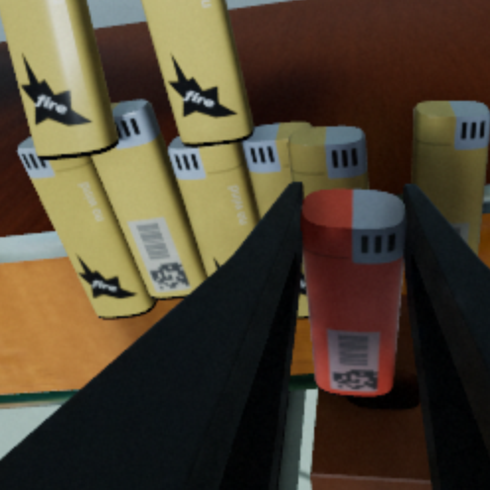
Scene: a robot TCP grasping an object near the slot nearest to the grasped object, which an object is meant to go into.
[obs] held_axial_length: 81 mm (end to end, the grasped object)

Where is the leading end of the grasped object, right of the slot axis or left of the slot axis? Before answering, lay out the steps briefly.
Leading end at [354, 376], slot at [383, 387]
Gap along the axis ≈ 10.0 mm
Pushed straight in, it lands at [354, 397]
Its miss has a component of 28.4 px left
Scale that way ≈ 3.04 px/mm
Offset = 28.4 / 3.04 = 9.3 mm
=> left
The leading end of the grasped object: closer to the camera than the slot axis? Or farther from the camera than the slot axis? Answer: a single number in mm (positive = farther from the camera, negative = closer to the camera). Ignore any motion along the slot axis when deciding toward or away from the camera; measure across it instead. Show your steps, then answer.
Leading end at [354, 376], slot at [383, 387]
Gap along the axis ≈ 10.0 mm
Pushed straight in, it lands at [354, 397]
Its miss has a component of 10.5 px closer to the camera
Scale that way ≈ 3.46 px/mm
Offset = 10.5 / 3.46 = 3.0 mm
=> -3.0
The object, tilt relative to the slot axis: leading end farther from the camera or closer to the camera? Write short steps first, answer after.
If it were straight, the object would be seen about 32° from end-on
It's seen about 22° from end-on
Its rear end leans 32 - 22 = 10° closer to the camera, so its leading end points farther from the camera
=> farther
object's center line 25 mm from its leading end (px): [353, 335]
